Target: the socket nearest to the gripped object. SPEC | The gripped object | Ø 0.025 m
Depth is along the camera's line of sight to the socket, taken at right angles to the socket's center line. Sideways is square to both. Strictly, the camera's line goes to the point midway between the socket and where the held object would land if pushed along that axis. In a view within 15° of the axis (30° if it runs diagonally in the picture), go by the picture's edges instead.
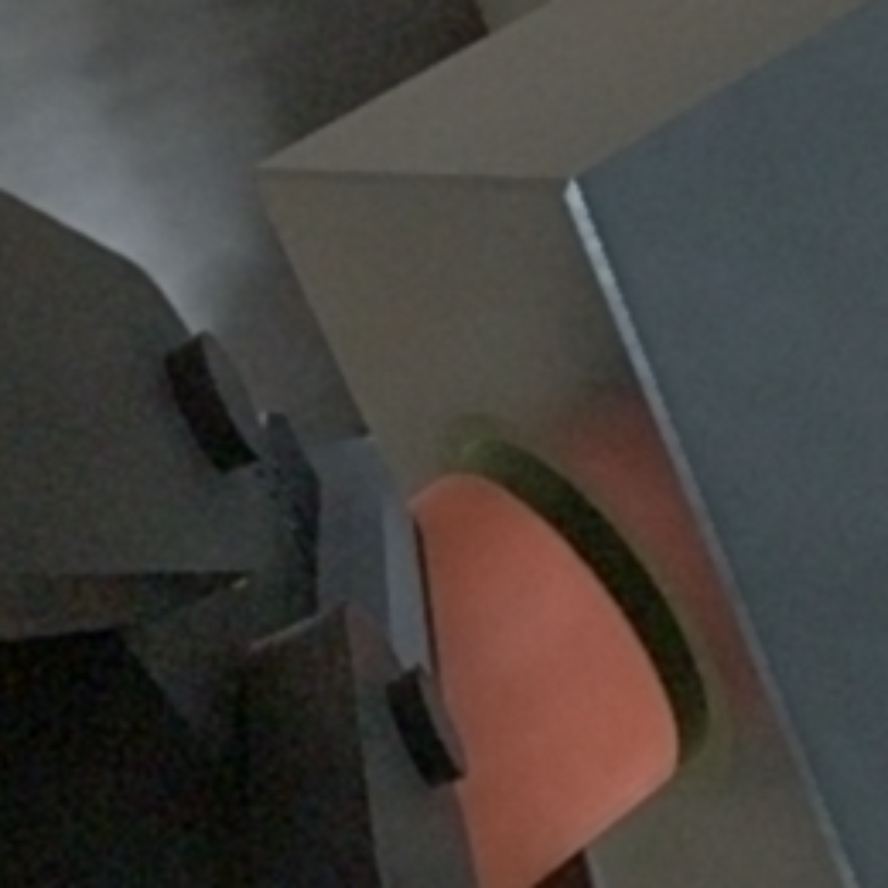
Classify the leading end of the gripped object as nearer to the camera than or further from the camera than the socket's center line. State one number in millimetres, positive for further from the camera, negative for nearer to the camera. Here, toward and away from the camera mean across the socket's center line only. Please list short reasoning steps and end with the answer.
Leading end at (552, 626), socket at (574, 603)
Gap along the axis ≈ 2.9 mm
Pushed straight in, it lands at (585, 603)
Its miss has a component of 8.5 px nearer to the camera
Scale that way ≈ 5.43 px/mm
Offset = 8.5 / 5.43 = 1.6 mm
=> -1.6
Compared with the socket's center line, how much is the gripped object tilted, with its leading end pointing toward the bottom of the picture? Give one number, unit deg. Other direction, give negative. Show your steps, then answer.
Leading end at (552, 626)
10 mm back along its center line: (437, 712)
If it were straight, that would be at (437, 709)
The difference has a component of 2.5 px toward the bottom of the picture
At about 15.37 px/mm, that's 2.5 / 15.37 = 0.2 mm
Its rear end leans asin(0.2 / 10) = 1° that way, so its leading end points toward the top of the picture
=> -1
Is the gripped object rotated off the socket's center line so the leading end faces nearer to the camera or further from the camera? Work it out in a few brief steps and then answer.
If it were straight, the gripped object would be seen about 69° from end-on
It's seen about 71° from end-on
Its rear end leans 71 - 69 = 2° further from the camera, so its leading end points nearer to the camera
=> nearer
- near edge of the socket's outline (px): (637, 557)
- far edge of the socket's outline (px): (522, 640)
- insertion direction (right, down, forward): [0.79, -0.50, 0.35]
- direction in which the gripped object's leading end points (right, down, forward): [0.79, -0.52, 0.32]
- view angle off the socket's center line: 68 degrees
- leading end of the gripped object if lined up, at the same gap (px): (542, 626)
